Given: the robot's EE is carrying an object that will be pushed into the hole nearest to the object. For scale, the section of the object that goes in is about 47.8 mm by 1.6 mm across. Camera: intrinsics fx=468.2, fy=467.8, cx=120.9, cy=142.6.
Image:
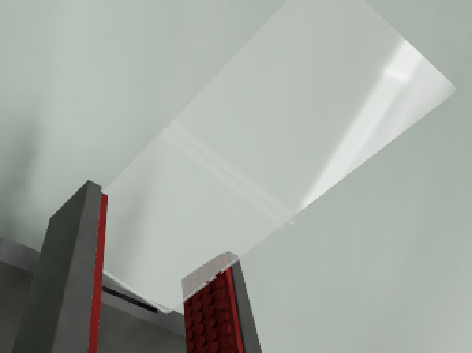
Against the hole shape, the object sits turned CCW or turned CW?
CW
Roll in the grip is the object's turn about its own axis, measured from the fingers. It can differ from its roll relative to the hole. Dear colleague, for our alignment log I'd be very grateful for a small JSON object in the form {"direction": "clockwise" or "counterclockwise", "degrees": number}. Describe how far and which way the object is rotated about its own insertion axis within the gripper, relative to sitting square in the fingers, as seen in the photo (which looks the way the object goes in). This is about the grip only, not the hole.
{"direction": "clockwise", "degrees": 11.8}
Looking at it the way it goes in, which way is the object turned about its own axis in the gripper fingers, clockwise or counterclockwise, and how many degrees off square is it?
11.8° clockwise
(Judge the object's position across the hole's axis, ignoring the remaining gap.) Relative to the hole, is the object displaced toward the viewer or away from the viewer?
Toward the viewer
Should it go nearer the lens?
No
